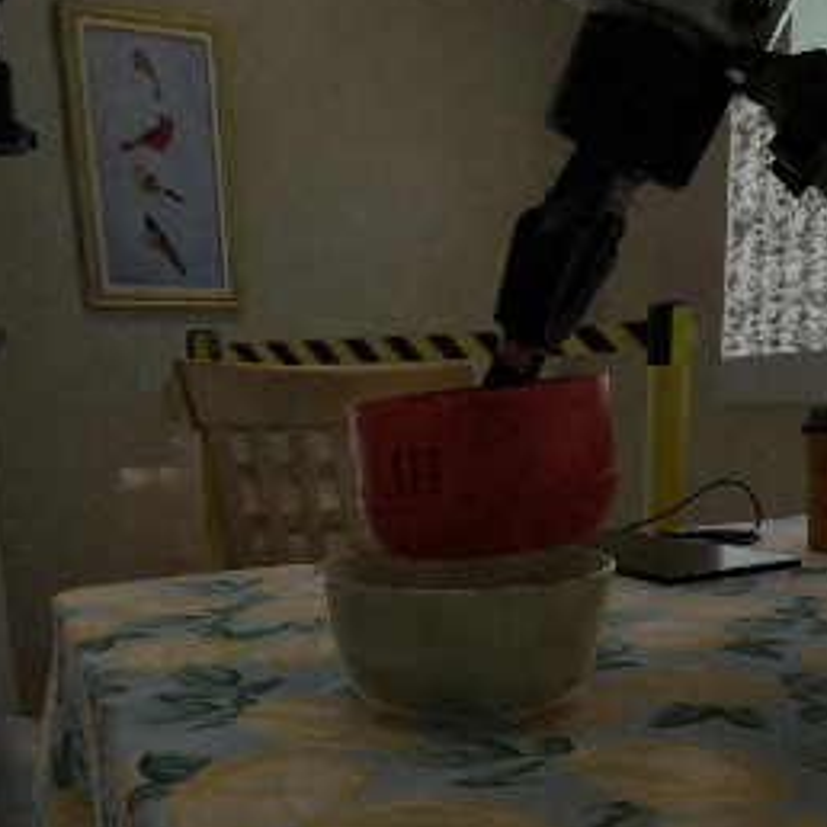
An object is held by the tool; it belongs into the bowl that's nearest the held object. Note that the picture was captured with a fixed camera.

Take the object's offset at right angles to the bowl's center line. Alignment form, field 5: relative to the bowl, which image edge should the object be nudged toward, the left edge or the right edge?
Left edge
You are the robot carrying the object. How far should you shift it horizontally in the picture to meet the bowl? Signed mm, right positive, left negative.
-13.3 mm
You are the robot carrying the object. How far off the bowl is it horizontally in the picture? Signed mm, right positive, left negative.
+13.3 mm
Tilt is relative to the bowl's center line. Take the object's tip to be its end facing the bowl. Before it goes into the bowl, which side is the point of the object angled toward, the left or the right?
It's angled toward the right.
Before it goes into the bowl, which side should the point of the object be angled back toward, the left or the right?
It should be angled back toward the left.
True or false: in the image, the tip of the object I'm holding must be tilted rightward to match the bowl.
False
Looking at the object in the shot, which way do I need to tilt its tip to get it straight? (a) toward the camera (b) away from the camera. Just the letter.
a
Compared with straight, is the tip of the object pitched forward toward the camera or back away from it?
The tip is pitched back away from the camera.
